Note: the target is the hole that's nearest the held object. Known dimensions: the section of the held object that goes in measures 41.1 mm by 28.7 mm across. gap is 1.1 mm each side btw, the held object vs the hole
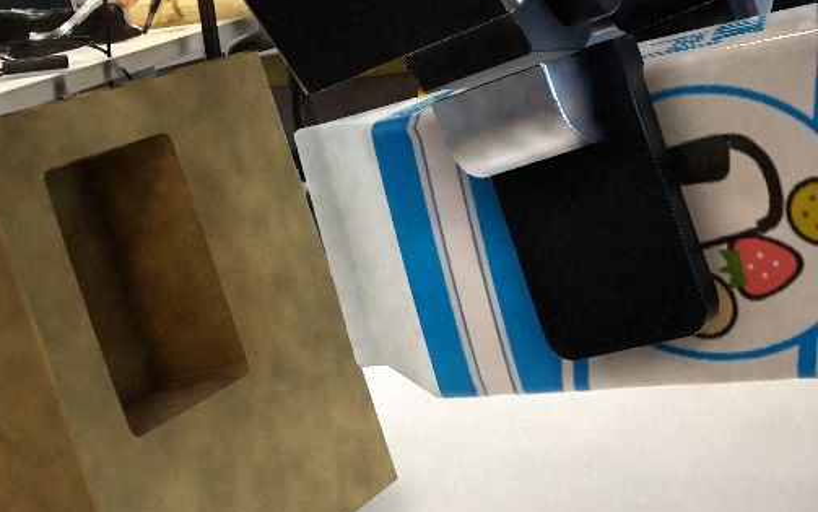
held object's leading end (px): (325, 250)
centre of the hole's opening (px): (151, 278)
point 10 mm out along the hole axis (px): (197, 267)
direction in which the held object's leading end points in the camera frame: [-0.77, 0.13, 0.63]
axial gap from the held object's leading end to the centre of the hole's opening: 17.7 mm
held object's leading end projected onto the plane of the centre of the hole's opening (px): (245, 269)
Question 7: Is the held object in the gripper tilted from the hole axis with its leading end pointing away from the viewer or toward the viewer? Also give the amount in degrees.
away, 2°
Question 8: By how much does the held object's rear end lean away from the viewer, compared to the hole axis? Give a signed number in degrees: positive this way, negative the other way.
-2
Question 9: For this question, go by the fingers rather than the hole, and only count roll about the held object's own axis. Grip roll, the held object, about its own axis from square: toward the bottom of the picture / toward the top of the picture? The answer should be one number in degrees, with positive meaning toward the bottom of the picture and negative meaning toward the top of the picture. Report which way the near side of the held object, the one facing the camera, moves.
1
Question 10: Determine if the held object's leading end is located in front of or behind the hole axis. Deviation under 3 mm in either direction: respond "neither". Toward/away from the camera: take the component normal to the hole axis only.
behind
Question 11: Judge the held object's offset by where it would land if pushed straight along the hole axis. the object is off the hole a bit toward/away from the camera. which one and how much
away, 23.1 mm
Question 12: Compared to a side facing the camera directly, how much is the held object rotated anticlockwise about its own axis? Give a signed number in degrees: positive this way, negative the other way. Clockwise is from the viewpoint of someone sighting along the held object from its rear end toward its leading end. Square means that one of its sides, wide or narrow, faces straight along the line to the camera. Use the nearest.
11
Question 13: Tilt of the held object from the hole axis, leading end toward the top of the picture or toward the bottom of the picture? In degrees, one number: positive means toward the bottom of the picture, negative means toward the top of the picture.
-4
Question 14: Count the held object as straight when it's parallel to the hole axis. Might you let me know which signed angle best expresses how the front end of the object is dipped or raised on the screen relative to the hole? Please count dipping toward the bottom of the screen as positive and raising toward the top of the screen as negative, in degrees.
-4°
